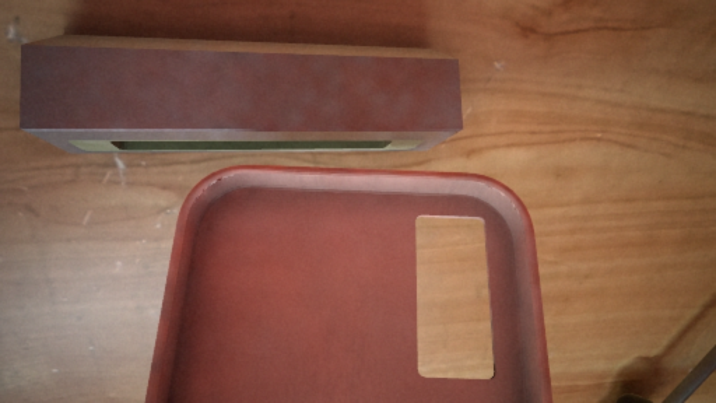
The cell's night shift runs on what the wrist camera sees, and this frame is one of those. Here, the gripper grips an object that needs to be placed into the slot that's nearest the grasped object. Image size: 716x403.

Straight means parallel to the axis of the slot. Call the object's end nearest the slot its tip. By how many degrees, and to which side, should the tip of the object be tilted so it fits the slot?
6° to the left

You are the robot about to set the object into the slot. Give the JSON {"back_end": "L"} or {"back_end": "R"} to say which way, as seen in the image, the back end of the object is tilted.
{"back_end": "L"}

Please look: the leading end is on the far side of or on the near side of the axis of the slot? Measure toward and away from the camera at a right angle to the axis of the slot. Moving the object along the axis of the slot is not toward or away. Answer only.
near side

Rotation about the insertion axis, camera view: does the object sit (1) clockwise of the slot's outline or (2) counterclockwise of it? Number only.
2

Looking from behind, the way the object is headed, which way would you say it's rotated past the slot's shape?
Counterclockwise.

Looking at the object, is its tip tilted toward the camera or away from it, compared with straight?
away

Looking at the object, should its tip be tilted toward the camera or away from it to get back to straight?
toward
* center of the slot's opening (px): (259, 145)
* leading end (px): (358, 176)
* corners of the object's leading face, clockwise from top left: (219, 161), (497, 171), (484, 189), (230, 180)
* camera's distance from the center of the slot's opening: 13.7 cm
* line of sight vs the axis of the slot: 78 deg
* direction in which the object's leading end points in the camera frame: [0.03, -0.93, 0.36]
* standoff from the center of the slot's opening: 13.4 mm
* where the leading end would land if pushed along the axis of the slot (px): (355, 118)
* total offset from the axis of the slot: 36.4 mm
